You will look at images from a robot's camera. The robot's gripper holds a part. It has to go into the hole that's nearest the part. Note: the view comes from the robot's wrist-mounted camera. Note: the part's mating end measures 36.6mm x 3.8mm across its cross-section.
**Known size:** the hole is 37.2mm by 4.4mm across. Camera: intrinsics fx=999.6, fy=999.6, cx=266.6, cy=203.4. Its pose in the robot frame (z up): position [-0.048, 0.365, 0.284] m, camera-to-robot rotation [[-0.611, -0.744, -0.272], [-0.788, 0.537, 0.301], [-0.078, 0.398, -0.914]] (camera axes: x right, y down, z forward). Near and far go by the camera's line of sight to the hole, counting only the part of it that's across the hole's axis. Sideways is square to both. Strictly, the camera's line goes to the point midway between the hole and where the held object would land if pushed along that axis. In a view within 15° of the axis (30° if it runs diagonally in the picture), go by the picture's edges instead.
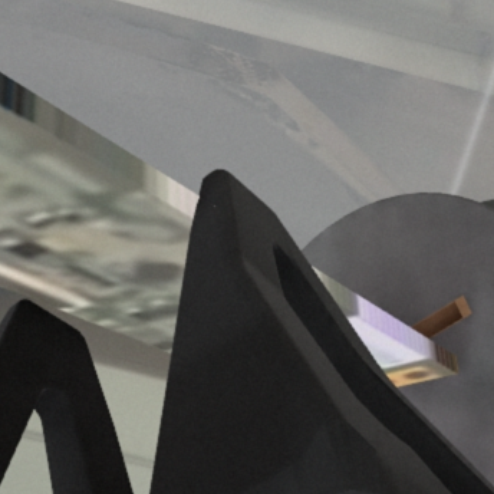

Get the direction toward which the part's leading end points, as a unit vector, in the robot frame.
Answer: [-0.80, 0.00, -0.60]

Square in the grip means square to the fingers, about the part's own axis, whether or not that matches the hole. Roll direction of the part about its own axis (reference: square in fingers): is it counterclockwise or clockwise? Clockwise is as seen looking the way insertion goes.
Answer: clockwise

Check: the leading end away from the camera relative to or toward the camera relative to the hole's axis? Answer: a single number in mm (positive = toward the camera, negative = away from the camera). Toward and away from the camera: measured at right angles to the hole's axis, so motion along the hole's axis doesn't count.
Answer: 3.6

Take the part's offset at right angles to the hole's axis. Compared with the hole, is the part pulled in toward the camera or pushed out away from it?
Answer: Pulled in

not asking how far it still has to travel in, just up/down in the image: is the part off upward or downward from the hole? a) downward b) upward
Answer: a

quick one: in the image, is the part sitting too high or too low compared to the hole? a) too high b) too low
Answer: b

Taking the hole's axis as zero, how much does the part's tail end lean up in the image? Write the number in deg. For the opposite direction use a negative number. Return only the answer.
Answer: -3

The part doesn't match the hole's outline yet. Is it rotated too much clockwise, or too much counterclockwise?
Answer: It's rotated too much clockwise.

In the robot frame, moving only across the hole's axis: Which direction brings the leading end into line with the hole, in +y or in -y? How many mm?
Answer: 3.7 mm -y

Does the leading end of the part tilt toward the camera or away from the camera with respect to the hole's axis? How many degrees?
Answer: 4° away

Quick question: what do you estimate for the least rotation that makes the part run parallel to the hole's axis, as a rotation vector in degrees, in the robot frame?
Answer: [0, 5, 0]

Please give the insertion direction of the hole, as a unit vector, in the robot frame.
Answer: [-0.85, 0.00, -0.52]

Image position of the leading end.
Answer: (379, 382)

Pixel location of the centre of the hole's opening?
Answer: (387, 352)

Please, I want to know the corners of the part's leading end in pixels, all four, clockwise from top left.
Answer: (307, 391), (456, 355), (458, 373), (308, 407)

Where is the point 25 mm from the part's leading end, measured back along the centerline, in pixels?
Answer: (322, 354)

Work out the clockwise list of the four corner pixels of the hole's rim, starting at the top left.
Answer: (317, 384), (455, 301), (462, 317), (323, 400)

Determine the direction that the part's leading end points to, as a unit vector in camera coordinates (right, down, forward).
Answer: [0.54, 0.36, 0.76]

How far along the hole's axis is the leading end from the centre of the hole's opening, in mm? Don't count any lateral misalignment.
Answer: 1.6 mm

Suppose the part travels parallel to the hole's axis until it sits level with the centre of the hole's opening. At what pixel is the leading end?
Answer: (383, 384)

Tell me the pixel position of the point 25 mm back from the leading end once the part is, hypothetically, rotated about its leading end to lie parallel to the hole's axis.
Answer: (319, 345)

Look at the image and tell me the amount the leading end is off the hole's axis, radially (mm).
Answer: 7.5
